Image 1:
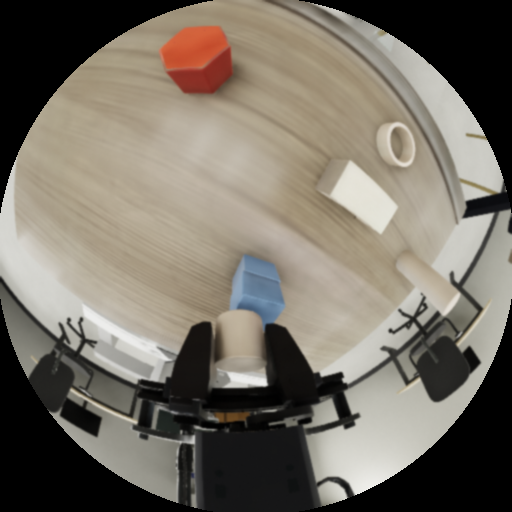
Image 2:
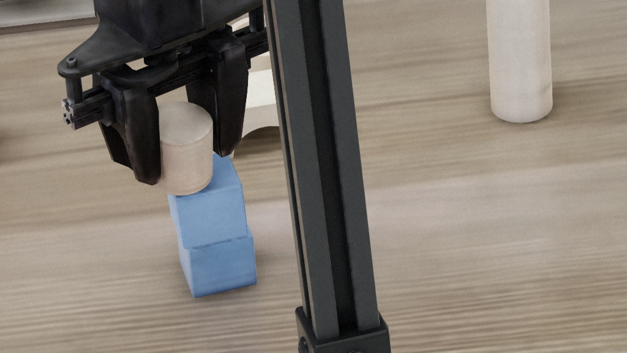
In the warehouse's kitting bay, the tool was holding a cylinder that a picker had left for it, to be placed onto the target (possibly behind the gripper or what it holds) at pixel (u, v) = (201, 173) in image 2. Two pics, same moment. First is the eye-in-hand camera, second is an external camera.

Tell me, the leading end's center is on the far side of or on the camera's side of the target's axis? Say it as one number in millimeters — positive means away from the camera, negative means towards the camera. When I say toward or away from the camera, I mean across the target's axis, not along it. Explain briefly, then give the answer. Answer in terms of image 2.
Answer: Image 2: leading end at (179, 174), target at (201, 173)
Image 1: leading end at (238, 321), target at (256, 316)
Let g be the gap along the axis, d the offset away from image 2's camera, and s the offset to the right in image 2
s ≈ -9.8 mm
In image 2 it looks 0.7 mm out along the axis: 0.83 g + 0.56 d = 0.7
In image 1 it looks 2.6 mm out along the axis: 0.75 g - 0.53 d + 0.39 s = 2.6
Solving: g = 4.6 mm, d = -5.6 mm
Answer: -5.6
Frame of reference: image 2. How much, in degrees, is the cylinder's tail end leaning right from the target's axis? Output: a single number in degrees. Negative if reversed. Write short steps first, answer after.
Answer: Leading end at (179, 174)
20 mm back along its center line: (179, 138)
If it were straight, that would be at (174, 136)
The difference has a component of 4.3 px right
At about 2.35 px/mm, that's 4.3 / 2.35 = 1.8 mm
Its tail end leans asin(1.8 / 20) = 5° that way, so its leading end points left
Answer: 5
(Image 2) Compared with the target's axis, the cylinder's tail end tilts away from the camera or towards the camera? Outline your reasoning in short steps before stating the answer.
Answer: If it were straight, the cylinder would be seen about 56° from end-on
It's seen about 49° from end-on
Its tail end leans 56 - 49 = 7° towards the camera, so its leading end points away from the camera
Answer: towards
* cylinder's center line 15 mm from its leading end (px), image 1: (239, 343)
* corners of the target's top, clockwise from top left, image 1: (243, 295), (286, 306), (267, 332), (227, 324)
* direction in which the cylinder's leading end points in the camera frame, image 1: [-0.09, -0.60, 0.79]
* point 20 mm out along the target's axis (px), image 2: (197, 135)
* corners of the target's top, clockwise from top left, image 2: (162, 162), (227, 149), (242, 184), (175, 198)
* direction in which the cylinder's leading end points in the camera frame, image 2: [-0.03, 0.76, 0.65]
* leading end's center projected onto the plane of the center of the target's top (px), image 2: (180, 183)
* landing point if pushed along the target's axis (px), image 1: (238, 316)
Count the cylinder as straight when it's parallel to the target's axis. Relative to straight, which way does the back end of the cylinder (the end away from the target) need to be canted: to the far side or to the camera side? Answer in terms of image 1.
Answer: Camera side
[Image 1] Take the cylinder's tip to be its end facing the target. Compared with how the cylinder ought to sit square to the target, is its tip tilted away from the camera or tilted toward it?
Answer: Toward it
